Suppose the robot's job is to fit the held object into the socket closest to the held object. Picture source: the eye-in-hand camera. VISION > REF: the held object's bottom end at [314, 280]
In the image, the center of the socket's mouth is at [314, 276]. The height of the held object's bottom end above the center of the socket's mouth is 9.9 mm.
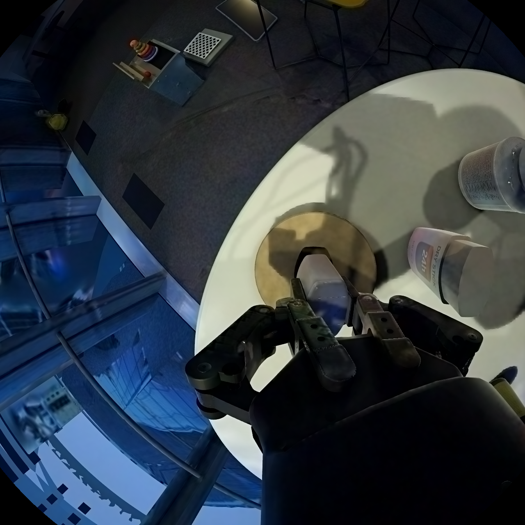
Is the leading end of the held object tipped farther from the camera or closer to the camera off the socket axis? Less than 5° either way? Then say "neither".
closer
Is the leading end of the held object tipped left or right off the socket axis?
left
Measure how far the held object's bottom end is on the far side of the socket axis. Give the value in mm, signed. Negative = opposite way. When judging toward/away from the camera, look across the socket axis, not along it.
0.7
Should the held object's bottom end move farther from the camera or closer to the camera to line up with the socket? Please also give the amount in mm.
closer, 0.7 mm
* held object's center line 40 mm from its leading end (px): [326, 311]
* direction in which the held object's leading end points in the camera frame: [0.01, -0.41, 0.91]
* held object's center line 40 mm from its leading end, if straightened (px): [308, 300]
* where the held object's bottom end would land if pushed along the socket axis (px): [315, 277]
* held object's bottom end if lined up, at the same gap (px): [312, 279]
